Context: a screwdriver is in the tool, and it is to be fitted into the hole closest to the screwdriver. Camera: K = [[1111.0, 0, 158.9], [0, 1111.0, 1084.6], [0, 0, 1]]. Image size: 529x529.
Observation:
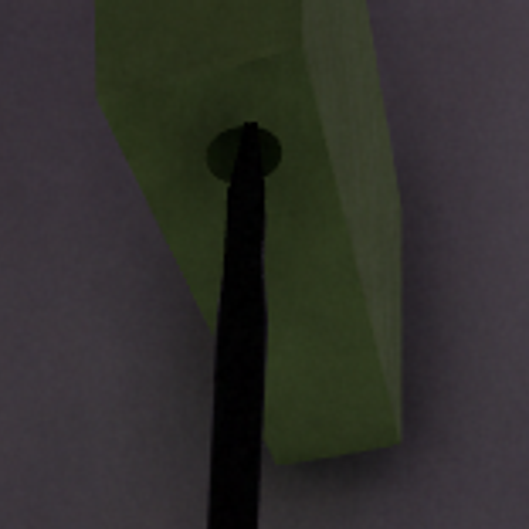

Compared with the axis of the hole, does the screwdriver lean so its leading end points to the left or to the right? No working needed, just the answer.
Right

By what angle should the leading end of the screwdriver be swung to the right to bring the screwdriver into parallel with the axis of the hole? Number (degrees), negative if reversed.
-3

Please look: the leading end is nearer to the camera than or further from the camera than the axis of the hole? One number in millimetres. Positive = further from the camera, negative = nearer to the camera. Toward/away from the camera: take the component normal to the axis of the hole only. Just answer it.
-6.8

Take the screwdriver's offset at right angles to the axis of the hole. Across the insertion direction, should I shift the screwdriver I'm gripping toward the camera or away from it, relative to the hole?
I should shift it away from the camera.

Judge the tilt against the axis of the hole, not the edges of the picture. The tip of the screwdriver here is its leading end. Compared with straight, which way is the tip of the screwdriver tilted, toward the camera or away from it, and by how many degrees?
Away from the camera, 2°

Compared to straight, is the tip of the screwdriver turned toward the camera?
No

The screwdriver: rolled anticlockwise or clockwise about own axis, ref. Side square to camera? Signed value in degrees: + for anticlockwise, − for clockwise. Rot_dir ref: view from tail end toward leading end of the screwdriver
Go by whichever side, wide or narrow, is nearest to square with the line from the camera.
5

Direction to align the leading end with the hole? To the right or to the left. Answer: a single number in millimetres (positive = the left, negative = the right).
0.7

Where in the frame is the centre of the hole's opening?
(243, 155)

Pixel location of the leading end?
(250, 127)

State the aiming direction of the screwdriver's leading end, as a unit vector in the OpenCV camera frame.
[0.04, -1.00, -0.05]

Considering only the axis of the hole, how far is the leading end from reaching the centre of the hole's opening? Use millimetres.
2.5 mm

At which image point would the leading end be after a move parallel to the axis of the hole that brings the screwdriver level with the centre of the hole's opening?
(250, 96)
